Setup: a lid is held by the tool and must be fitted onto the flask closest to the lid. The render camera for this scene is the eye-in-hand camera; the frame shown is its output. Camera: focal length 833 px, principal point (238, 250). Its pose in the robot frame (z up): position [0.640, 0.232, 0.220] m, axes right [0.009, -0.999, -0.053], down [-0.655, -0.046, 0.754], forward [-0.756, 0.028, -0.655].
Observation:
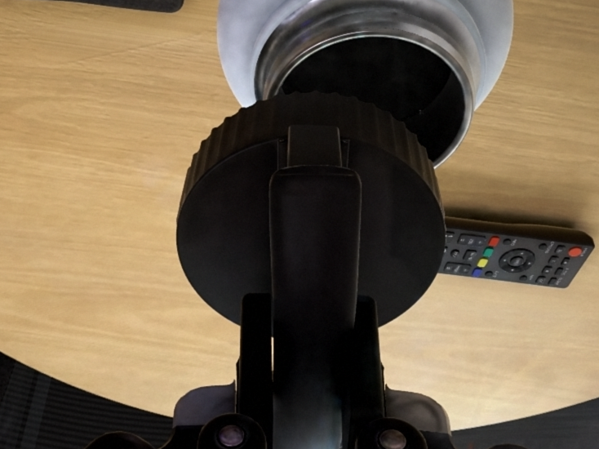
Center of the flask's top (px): (367, 118)
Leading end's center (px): (309, 201)
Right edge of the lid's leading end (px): (437, 195)
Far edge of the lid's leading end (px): (315, 293)
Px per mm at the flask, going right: 3.6
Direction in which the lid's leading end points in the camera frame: [0.07, -0.64, 0.76]

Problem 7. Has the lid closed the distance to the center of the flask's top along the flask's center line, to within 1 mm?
No
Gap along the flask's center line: 23.2 mm
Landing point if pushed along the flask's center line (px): (309, 144)
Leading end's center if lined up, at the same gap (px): (372, 175)

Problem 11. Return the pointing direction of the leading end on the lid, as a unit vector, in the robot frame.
[-0.15, -0.02, -0.99]

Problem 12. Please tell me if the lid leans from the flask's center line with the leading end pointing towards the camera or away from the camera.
Away

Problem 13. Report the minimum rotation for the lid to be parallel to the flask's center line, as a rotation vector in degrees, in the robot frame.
[1, -9, 0]

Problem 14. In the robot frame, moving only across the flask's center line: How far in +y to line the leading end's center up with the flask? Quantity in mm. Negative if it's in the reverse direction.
-15.7

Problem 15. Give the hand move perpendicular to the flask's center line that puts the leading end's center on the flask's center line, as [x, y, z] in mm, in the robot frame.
[10.6, -15.7, 0.0]

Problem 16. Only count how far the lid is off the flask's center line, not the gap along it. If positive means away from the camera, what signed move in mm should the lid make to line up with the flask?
-8.5 mm

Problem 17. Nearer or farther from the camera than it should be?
farther

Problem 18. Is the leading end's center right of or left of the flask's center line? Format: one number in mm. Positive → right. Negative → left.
-16.9

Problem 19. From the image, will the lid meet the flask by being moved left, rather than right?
No
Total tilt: 9°
